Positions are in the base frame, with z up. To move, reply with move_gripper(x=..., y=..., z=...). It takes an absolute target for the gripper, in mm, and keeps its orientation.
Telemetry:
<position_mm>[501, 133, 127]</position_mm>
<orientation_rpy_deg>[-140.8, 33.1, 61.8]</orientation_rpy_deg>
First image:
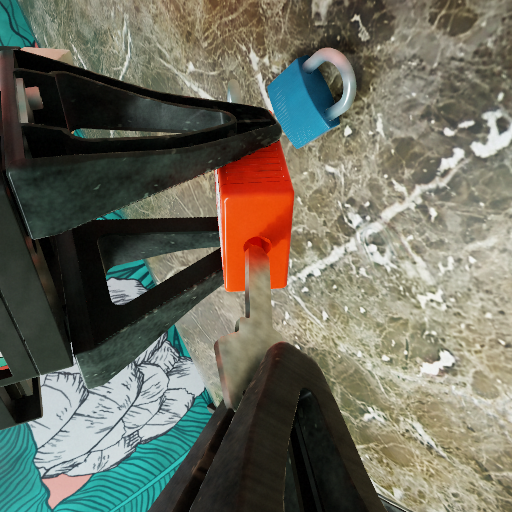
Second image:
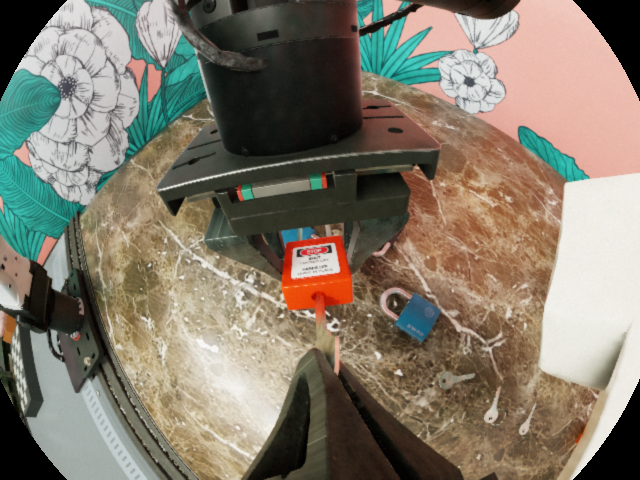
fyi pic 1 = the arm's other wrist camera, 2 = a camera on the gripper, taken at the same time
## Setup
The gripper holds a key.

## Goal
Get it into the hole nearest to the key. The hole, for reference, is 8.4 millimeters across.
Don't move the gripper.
move_gripper(x=501, y=133, z=127)
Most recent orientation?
[-140.8, 33.1, 61.8]
